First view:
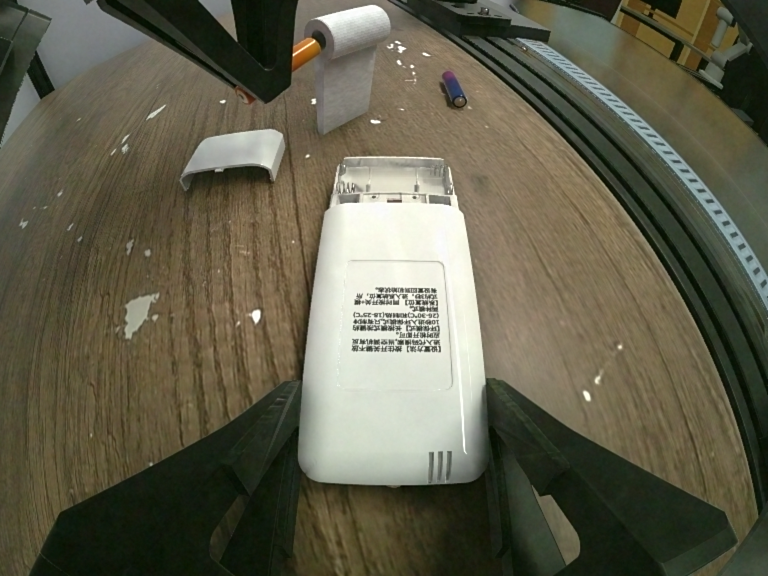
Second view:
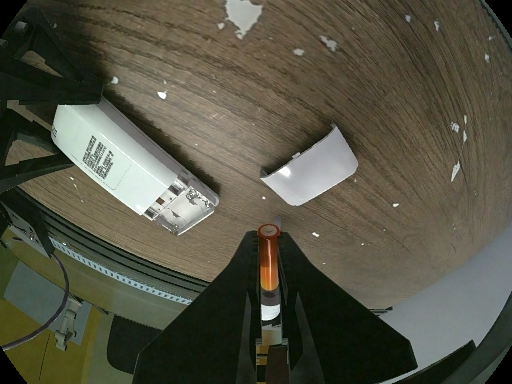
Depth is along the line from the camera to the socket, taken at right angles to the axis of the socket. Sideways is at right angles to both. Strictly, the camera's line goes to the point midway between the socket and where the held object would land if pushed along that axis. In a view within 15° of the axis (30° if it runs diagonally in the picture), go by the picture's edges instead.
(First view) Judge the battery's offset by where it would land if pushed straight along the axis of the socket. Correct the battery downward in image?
No

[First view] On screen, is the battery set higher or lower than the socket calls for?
lower

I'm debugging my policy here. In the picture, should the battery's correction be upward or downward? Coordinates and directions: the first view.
Upward

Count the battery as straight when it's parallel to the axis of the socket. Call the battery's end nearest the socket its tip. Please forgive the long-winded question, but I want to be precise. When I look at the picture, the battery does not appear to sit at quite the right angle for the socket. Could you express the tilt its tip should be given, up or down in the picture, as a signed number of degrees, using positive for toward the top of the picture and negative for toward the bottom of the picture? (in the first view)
-12°

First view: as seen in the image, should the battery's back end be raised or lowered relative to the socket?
it should be raised.
